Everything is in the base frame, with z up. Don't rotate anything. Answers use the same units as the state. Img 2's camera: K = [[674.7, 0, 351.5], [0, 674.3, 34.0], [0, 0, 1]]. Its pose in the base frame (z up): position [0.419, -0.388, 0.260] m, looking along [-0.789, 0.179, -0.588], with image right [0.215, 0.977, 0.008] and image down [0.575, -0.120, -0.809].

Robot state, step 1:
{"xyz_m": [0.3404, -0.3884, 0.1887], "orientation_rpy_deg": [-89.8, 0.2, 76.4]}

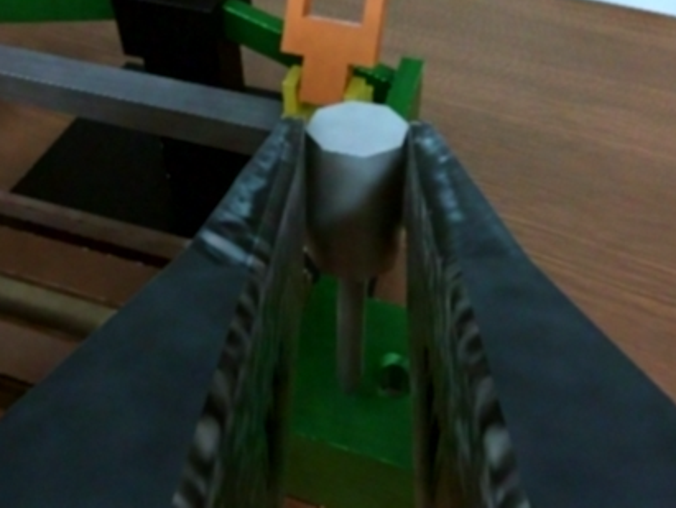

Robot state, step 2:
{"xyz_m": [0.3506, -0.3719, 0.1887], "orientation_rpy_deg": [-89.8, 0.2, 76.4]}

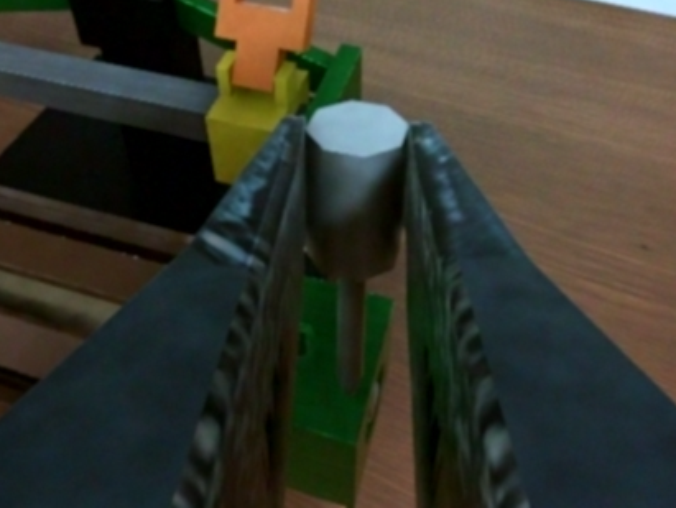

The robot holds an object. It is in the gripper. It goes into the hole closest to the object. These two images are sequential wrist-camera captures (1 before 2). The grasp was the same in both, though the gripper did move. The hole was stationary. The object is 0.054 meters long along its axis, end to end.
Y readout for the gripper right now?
-0.3719 m
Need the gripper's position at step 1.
[0.3404, -0.3884, 0.1887]
